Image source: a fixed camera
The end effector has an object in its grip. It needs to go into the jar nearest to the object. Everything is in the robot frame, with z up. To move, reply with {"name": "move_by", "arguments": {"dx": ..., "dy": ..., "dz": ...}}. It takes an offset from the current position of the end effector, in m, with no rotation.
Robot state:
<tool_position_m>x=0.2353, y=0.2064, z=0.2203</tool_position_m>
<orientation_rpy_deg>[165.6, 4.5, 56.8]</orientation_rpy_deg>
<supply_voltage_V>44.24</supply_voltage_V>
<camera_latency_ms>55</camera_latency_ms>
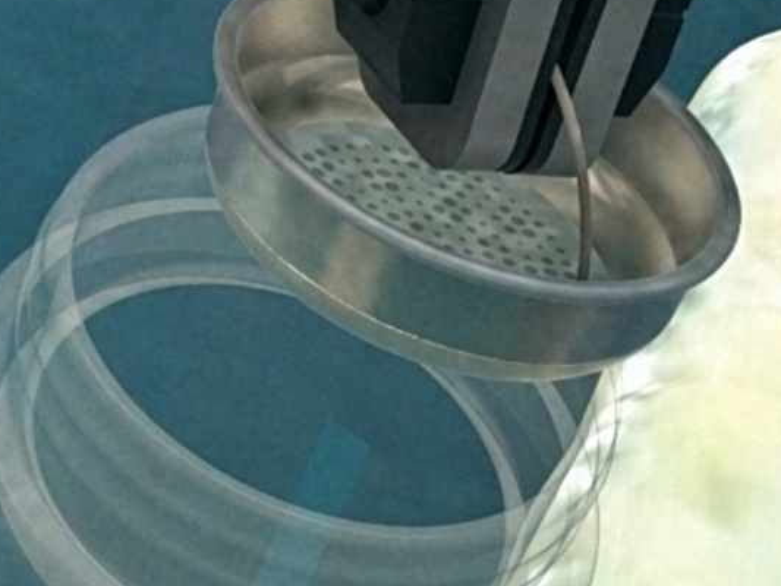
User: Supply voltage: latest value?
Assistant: 44.24 V

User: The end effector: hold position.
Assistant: {"name": "move_by", "arguments": {"dx": 0.0000, "dy": 0.0000, "dz": 0.0000}}
